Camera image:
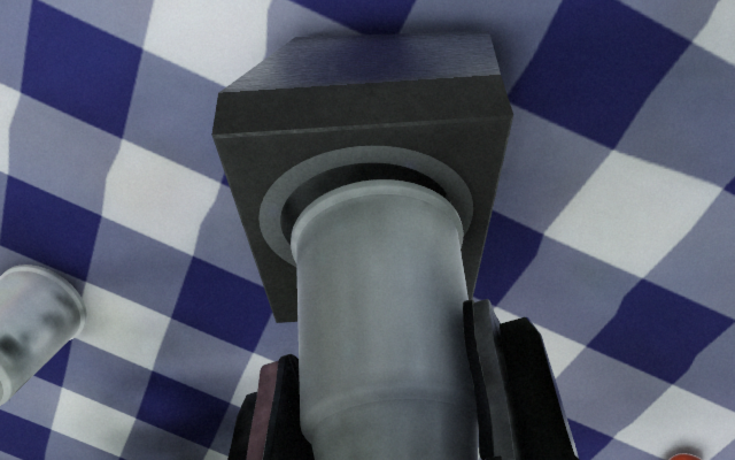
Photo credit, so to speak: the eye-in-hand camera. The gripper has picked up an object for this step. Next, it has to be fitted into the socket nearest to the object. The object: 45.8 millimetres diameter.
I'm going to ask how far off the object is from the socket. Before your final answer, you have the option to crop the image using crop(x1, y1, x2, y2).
crop(200, 30, 630, 460)
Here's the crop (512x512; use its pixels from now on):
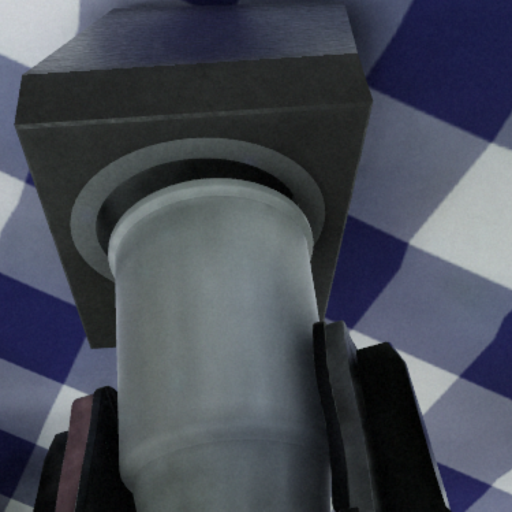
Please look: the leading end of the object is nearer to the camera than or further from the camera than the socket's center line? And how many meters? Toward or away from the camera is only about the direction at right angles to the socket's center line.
0.0009 m nearer
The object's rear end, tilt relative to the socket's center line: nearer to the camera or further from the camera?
Nearer
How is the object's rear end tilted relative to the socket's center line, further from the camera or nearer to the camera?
Nearer
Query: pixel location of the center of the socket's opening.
(198, 229)
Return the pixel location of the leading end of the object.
(210, 250)
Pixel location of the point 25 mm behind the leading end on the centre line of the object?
(219, 345)
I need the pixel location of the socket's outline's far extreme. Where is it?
(203, 285)
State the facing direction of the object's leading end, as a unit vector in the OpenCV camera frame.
[-0.06, -0.76, 0.65]
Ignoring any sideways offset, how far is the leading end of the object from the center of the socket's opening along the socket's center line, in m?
0.0067 m
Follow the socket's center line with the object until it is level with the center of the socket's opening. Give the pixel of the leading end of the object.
(208, 226)
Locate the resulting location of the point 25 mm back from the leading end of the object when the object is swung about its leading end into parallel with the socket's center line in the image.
(218, 349)
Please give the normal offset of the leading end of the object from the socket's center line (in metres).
0.0025
